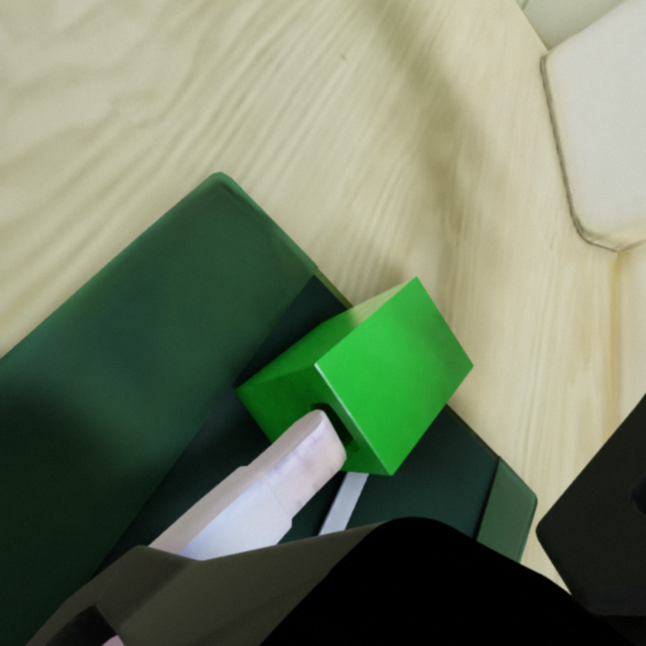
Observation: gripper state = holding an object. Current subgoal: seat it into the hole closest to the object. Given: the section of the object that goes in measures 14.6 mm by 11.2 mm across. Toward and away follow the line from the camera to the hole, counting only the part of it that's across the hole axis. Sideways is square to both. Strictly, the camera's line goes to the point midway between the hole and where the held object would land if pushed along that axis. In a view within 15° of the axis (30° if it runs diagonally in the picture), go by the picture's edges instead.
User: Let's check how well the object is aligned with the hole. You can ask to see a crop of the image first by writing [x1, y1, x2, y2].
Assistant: [100, 346, 400, 646]
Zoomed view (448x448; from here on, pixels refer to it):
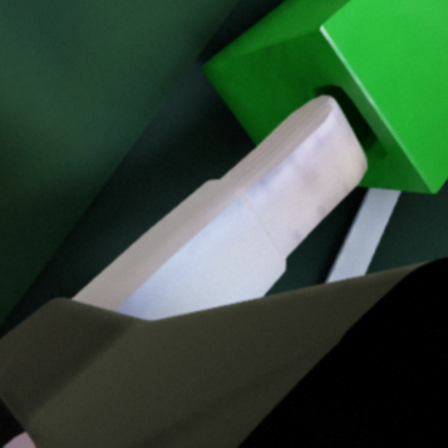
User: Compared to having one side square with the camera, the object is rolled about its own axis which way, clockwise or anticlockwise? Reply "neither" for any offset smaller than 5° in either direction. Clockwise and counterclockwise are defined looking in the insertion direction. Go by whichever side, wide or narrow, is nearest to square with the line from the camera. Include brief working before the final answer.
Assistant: Across its leading end, its midline runs from (326, 94) to (362, 159)
Square to the camera, that would run from (317, 97) to (372, 158)
So it's rolled about 30° clockwise
Final answer: Clockwise
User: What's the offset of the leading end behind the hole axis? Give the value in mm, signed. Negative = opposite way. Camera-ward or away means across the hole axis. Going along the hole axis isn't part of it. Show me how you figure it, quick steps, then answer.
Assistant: Leading end at (344, 127), hole at (346, 123)
Gap along the axis ≈ 1.9 mm
Pushed straight in, it lands at (351, 120)
Its miss has a component of 5.9 px toward the viewer
Scale that way ≈ 2.69 px/mm
Offset = 5.9 / 2.69 = 2.2 mm
Final answer: -2.2
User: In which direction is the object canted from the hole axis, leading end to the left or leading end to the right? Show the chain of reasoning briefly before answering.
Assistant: Leading end at (344, 127)
30 mm back along its center line: (195, 272)
If it were straight, that would be at (201, 277)
The difference has a component of 7.6 px to the left
At about 7.7 px/mm, that's 7.6 / 7.7 = 1.0 mm
Its back end leans asin(1.0 / 30) = 2° that way, so its leading end points to the right
Final answer: Right
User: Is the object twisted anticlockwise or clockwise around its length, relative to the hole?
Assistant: Clockwise
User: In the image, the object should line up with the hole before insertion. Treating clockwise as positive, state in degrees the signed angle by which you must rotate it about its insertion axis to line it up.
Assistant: -10°
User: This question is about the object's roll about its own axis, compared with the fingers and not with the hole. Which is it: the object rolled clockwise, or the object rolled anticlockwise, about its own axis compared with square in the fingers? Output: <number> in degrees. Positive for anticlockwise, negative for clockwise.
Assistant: -4
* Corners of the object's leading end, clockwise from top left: (313, 92), (340, 96), (376, 163), (348, 155)
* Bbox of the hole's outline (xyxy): [303, 83, 393, 159]
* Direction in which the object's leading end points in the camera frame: [0.68, -0.49, 0.55]
